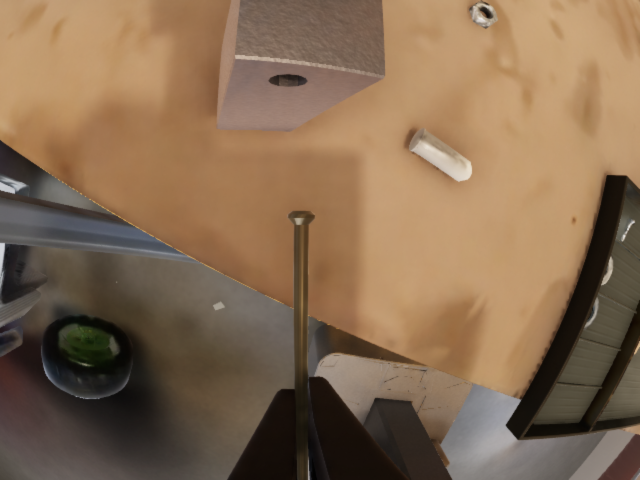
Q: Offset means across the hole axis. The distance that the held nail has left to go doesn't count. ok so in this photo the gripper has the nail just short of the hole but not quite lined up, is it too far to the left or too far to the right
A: too far to the right
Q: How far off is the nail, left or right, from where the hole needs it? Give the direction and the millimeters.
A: 2.8 mm right
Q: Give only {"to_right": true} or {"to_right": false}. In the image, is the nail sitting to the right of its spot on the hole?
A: {"to_right": true}
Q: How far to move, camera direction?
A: 3.6 mm away from the camera.
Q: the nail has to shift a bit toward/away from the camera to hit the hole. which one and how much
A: away, 3.6 mm
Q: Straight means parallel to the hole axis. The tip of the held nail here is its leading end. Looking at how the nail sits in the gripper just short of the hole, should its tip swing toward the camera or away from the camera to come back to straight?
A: Its tip should swing 6° toward the camera.
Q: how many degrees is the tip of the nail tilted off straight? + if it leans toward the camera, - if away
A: -6°
